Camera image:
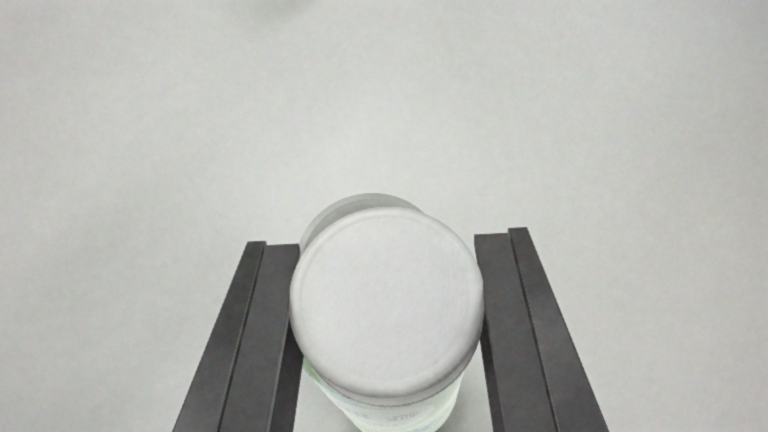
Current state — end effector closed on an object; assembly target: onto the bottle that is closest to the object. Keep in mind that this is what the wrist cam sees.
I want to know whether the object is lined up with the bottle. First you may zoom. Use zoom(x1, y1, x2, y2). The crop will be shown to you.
zoom(230, 92, 570, 432)
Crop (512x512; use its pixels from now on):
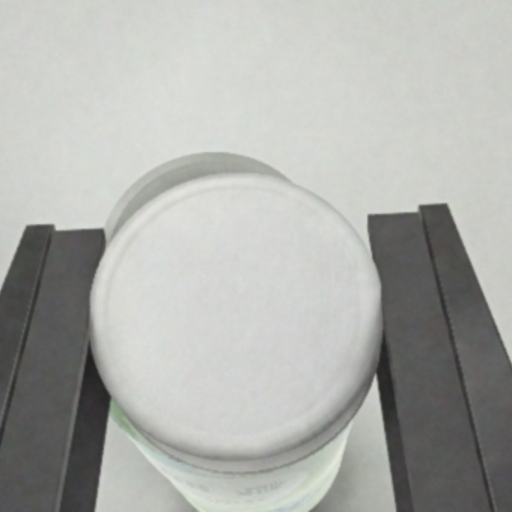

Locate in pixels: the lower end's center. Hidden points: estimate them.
[240, 330]

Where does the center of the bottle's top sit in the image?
[210, 254]

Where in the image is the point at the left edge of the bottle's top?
[97, 279]

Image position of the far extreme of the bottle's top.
[188, 153]

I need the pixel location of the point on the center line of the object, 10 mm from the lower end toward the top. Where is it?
[235, 311]

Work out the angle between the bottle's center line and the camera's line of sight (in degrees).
20°

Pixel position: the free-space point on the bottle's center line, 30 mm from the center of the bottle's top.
[191, 173]

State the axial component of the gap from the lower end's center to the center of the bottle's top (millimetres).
1.6 mm

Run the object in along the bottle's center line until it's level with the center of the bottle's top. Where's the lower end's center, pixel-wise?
[240, 332]

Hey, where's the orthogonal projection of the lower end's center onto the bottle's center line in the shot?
[209, 251]

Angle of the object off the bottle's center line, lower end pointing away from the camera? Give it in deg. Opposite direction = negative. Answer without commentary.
1

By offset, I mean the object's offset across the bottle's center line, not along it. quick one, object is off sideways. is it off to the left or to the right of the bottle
to the right

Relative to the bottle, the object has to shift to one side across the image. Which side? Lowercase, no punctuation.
left

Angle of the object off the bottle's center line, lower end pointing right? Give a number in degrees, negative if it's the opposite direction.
1

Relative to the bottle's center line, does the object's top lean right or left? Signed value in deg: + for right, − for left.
-1

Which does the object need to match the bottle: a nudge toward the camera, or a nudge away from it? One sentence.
It needs a nudge away from the camera.

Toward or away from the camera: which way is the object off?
Toward the camera

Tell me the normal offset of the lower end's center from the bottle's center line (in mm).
13.1 mm
